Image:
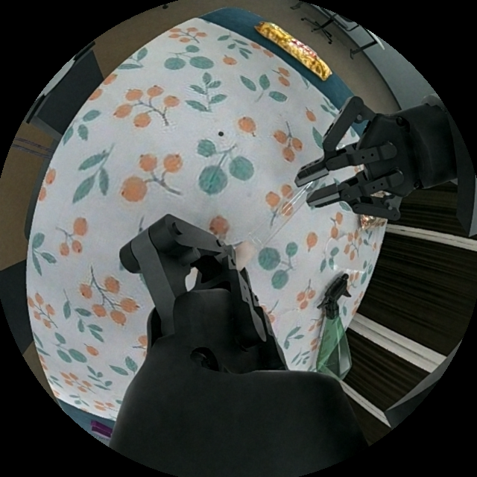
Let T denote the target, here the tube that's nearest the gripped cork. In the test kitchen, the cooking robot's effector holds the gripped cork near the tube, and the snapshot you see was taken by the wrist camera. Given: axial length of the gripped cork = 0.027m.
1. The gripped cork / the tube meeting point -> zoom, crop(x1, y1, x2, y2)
crop(200, 190, 300, 290)
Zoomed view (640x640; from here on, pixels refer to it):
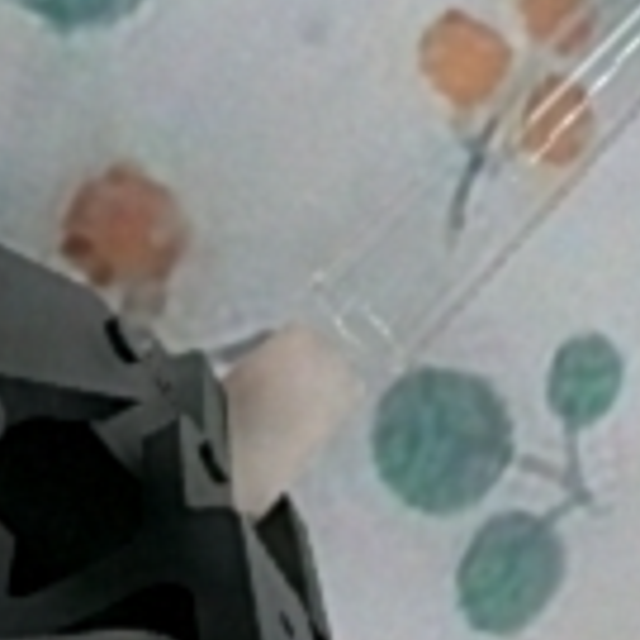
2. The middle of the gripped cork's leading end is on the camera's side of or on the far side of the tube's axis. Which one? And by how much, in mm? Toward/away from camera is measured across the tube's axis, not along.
Hard to tell from this view: somewhere between 5 mm to the camera's side and 8 mm to the far side. A closer look or another angle would help.
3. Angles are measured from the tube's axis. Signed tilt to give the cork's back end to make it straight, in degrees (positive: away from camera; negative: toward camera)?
+6.9°
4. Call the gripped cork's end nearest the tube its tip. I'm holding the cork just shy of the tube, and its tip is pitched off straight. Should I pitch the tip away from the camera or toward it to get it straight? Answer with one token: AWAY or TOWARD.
TOWARD
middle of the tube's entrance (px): (355, 327)
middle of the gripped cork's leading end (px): (326, 359)
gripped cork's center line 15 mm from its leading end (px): (256, 428)
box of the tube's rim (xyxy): [313, 284, 399, 368]
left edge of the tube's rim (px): (313, 286)
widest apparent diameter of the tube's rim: 118 px
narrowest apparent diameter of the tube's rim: 27 px
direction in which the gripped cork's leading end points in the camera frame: [0.70, -0.66, 0.28]
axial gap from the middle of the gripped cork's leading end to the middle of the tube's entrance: 6 mm
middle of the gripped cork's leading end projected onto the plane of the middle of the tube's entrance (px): (353, 331)
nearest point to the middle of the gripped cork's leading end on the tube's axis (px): (328, 355)
